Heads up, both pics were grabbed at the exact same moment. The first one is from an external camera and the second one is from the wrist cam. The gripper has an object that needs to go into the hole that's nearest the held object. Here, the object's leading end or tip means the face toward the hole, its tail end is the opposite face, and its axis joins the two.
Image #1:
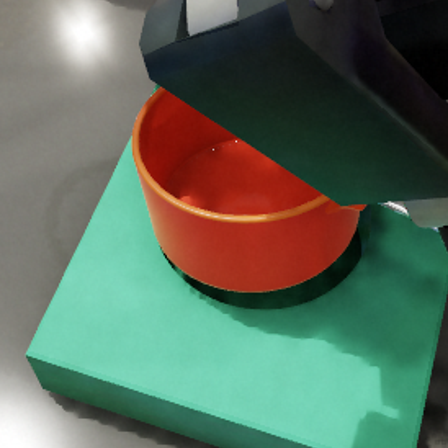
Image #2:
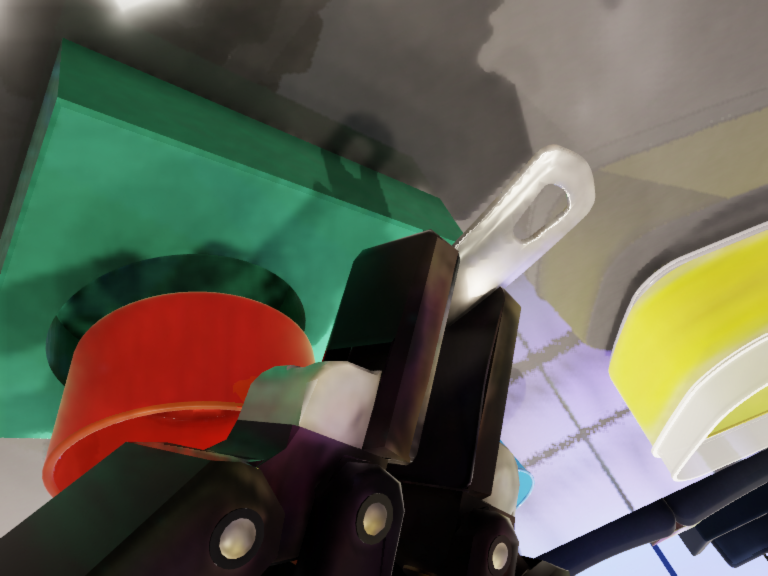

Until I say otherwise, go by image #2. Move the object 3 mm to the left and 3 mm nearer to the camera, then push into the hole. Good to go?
No. Tilt the object's tail end 8 degrees to the right, pivoting on its leading end. Then make that move, and slide it straight in.
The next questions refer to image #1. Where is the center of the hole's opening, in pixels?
(260, 211)
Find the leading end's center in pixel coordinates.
(252, 213)
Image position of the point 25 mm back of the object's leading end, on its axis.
(250, 150)
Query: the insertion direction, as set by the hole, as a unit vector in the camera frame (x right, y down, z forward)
[0.05, 0.52, 0.85]
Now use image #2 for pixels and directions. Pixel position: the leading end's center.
(201, 360)
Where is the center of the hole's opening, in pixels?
(187, 344)
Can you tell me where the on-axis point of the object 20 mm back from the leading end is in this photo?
(199, 427)
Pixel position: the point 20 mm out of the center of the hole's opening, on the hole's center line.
(196, 406)
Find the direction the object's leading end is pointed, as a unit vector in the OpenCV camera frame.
[-0.20, -0.73, 0.65]
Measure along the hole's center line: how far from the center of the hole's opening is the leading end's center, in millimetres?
4 mm
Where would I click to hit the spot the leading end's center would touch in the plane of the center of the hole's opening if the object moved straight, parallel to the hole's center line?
(199, 349)
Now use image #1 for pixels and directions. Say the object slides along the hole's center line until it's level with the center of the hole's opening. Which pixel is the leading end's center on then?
(252, 220)
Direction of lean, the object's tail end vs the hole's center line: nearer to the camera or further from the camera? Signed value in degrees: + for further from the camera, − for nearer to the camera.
8
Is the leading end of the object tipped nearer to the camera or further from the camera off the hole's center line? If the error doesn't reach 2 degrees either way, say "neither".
Nearer
